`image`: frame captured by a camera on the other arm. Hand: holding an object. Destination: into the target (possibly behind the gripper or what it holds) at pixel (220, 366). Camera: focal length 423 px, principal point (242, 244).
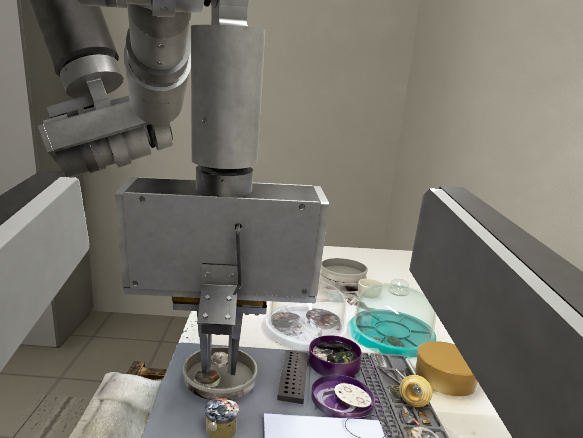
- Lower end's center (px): (220, 361)
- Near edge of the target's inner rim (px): (219, 388)
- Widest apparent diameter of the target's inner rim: 69 px
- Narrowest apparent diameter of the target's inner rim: 40 px
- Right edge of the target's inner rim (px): (255, 366)
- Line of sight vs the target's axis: 56°
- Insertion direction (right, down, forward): [-0.04, 0.95, 0.31]
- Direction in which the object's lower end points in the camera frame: [-0.04, 0.91, 0.40]
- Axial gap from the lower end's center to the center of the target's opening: 5.1 mm
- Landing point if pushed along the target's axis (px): (220, 365)
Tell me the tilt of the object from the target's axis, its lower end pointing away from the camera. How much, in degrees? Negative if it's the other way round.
6
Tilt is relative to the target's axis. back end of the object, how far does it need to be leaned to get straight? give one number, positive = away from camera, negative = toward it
+6°
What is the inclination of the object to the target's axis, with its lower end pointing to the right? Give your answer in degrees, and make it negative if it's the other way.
0
